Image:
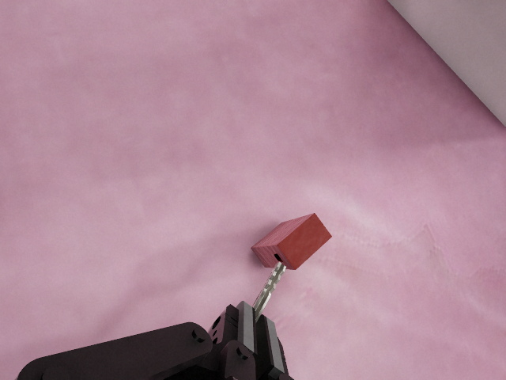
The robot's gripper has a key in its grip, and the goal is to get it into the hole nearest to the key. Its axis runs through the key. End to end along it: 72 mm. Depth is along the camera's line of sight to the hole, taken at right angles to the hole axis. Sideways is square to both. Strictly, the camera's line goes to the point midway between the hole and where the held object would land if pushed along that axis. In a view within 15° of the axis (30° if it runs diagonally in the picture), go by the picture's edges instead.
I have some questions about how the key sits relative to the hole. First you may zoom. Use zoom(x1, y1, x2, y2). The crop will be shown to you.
zoom(220, 240, 320, 340)
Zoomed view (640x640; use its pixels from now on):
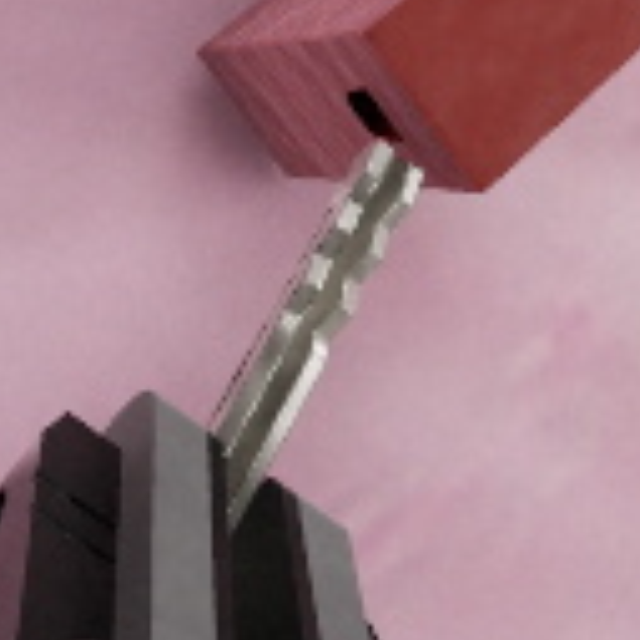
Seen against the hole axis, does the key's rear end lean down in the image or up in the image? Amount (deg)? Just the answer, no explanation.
18° down
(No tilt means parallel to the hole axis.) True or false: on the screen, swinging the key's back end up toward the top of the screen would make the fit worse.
False
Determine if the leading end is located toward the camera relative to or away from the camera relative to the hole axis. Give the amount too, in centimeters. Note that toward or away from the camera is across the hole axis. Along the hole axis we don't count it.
0.73 cm toward
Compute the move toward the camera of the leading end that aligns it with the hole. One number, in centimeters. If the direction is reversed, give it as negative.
-0.73
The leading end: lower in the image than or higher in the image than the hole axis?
lower
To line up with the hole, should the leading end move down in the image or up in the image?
up
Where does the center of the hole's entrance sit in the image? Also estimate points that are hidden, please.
(370, 115)
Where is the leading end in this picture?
(393, 152)
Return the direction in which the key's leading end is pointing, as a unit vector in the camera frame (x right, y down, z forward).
[0.51, -0.76, 0.41]
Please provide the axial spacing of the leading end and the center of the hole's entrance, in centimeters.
0.28
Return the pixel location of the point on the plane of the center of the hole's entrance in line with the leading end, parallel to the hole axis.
(416, 131)
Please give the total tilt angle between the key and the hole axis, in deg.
18
